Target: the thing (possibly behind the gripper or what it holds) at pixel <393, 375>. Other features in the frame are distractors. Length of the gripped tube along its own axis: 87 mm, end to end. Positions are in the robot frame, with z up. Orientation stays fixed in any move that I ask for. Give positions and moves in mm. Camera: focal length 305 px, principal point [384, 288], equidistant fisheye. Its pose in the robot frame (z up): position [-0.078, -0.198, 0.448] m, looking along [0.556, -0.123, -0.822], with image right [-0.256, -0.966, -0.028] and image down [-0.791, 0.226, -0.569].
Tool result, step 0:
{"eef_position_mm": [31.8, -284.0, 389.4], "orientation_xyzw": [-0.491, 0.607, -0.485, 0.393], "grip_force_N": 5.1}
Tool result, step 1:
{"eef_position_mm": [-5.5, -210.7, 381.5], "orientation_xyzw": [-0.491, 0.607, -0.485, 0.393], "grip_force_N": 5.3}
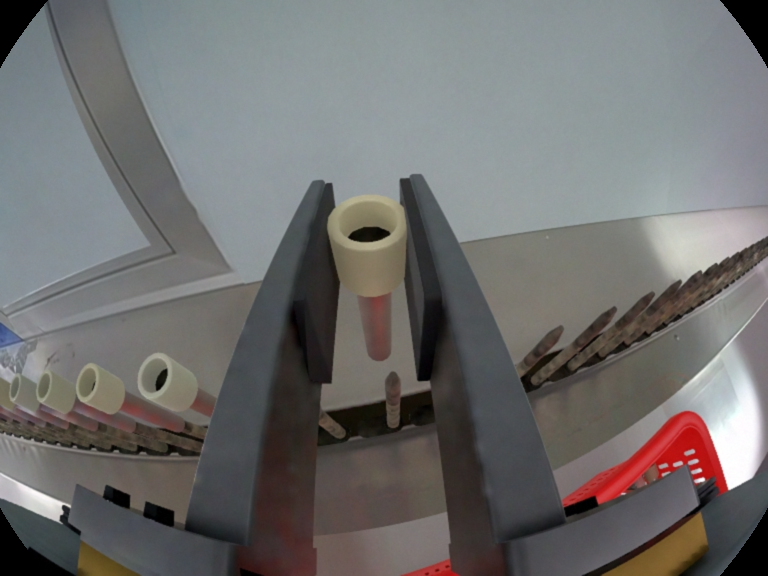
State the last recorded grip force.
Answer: 5.3 N

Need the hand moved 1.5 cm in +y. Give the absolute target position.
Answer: [-5.5, -195.7, 381.5]

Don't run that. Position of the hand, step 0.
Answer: [31.8, -284.0, 389.4]
